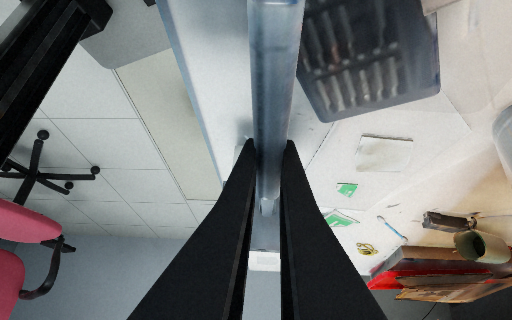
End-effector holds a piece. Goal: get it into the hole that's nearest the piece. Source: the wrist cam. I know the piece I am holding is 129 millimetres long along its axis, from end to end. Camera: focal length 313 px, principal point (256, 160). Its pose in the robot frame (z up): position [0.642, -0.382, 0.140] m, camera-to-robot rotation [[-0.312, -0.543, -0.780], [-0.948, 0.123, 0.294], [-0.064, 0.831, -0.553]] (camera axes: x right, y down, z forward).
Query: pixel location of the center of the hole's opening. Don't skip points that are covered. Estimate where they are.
(267, 205)
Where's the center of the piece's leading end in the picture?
(267, 212)
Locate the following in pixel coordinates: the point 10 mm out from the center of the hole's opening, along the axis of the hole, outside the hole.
(267, 202)
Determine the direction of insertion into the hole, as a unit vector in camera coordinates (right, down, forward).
[0.04, 0.32, 0.95]
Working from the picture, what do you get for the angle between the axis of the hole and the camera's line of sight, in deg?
10
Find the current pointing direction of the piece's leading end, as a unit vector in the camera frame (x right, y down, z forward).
[0.02, 0.47, 0.88]
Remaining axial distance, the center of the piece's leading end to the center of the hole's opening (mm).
Can't tell exactly when looking along the axis: about 10 to 29 mm. A look from the side would help.
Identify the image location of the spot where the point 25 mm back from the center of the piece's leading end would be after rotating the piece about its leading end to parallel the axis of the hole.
(266, 204)
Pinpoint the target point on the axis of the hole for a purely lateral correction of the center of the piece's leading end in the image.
(267, 201)
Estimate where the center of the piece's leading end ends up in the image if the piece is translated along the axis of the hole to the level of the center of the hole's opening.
(267, 216)
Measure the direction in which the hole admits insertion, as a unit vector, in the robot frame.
[-0.92, 0.28, -0.26]
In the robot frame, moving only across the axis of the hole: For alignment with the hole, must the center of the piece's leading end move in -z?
Yes
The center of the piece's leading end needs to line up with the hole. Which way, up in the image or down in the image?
Up
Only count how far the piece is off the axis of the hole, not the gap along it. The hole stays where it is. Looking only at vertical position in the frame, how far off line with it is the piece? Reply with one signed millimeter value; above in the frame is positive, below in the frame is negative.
-6.0 mm
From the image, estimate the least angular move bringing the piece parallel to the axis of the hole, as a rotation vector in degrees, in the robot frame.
[-3, -9, 1]
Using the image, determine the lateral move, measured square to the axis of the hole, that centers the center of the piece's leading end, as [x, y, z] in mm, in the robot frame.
[1.5, -0.5, -5.8]
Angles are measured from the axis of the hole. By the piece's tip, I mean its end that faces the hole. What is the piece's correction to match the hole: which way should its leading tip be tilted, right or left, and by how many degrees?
Right, 2 degrees
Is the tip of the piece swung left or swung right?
It's swung left.
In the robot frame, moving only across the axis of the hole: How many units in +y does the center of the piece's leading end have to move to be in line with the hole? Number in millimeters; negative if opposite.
-0.5
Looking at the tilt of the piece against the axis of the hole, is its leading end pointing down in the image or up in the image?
Down
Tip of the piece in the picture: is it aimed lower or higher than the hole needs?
lower
